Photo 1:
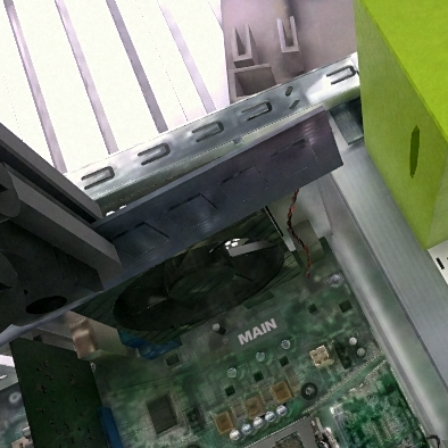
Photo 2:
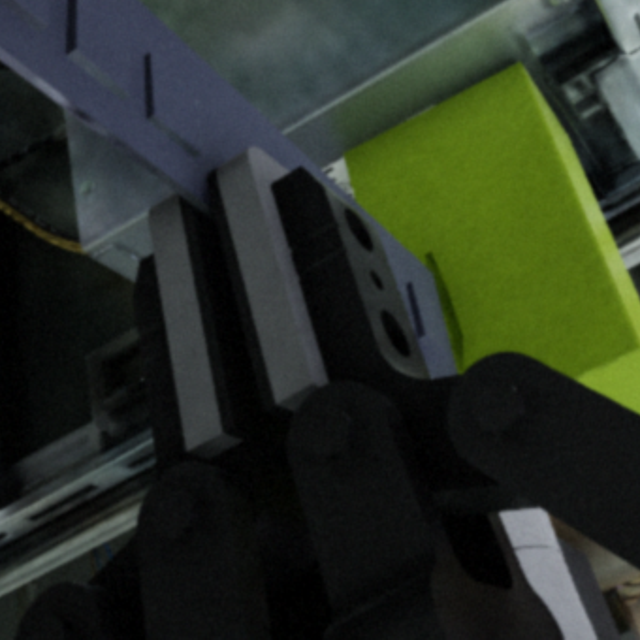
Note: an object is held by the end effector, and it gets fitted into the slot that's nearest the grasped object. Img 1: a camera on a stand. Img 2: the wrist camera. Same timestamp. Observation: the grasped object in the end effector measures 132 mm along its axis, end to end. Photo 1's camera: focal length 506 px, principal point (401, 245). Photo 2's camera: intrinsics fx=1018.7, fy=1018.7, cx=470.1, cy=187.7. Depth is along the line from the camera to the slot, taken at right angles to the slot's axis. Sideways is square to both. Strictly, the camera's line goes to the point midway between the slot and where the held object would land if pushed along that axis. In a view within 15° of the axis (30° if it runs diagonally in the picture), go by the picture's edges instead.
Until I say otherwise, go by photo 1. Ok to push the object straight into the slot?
No. Tilt the object's tail end 3.5° up in the image and 3.3° towards the camera, pivoting on its leading end. Shift the object 12.1 mm down in the image and 13.0 mm away from the camera. Then push it straight in.
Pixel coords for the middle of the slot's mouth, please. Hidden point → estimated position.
(413, 154)
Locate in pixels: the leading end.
(334, 138)
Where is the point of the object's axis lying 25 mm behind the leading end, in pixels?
(242, 186)
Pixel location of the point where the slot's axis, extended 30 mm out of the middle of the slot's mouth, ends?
(317, 198)
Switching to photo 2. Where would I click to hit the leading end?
(445, 336)
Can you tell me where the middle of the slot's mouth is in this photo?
(444, 309)
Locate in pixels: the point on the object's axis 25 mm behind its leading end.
(380, 280)
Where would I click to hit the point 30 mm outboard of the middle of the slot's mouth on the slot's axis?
(381, 255)
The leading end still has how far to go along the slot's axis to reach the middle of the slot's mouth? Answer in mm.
20.6 mm
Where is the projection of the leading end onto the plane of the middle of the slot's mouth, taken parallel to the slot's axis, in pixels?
(486, 369)
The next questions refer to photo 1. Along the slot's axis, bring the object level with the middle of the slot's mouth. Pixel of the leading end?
(408, 106)
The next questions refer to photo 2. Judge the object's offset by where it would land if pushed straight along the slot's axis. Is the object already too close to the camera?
Yes
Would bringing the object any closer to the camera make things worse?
Yes
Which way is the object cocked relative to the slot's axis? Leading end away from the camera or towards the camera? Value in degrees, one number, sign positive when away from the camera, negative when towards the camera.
-4.7
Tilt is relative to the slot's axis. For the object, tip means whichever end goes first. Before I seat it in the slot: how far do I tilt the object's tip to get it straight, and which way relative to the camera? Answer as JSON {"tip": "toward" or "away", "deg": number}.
{"tip": "away", "deg": 4.7}
